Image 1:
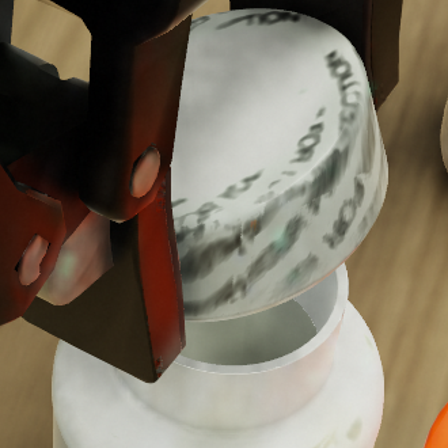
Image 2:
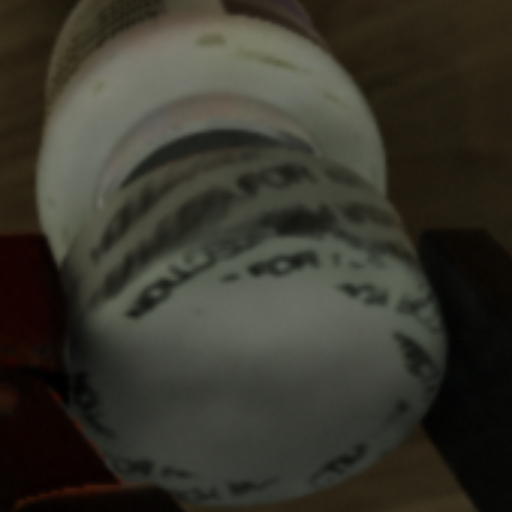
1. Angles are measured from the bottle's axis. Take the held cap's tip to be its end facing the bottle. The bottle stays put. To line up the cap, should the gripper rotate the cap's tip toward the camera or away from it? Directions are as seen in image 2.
Rotate the tip 21° away from the camera.
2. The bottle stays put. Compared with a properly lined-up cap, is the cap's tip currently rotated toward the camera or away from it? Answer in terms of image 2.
The tip is rotated 21° toward the camera.
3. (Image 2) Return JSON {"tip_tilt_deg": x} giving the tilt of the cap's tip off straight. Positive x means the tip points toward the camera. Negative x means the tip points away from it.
{"tip_tilt_deg": 21}
